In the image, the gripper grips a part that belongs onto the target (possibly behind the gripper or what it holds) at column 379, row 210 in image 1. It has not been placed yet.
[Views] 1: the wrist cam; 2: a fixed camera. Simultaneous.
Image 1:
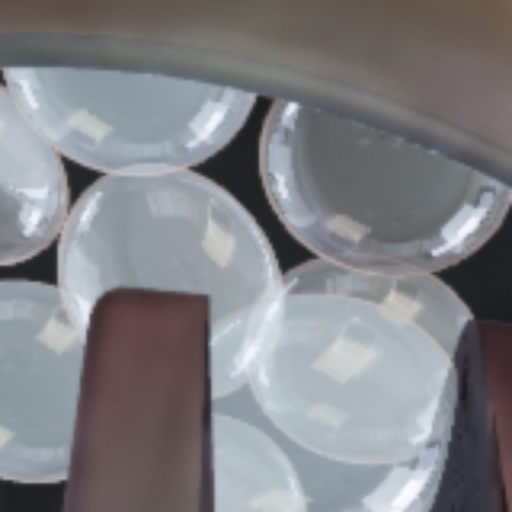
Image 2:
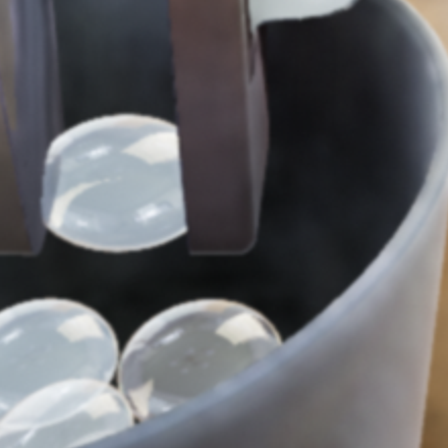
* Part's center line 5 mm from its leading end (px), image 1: (313, 447)
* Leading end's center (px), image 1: (310, 387)
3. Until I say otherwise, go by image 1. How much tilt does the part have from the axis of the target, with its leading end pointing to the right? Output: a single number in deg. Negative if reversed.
-10
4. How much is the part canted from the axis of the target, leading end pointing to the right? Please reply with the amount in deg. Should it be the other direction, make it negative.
-10
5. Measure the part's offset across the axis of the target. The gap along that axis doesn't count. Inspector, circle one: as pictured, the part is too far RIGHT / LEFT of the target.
Left
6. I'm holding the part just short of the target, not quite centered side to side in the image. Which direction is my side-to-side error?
Leftward.
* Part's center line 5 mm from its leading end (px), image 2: (121, 171)
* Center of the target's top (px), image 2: (188, 328)
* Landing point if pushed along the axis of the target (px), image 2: (166, 336)
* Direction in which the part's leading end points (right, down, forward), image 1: [-0.04, -0.47, 0.88]
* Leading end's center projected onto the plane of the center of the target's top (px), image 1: (344, 214)
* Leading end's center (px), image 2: (126, 210)
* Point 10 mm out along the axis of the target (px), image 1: (363, 305)
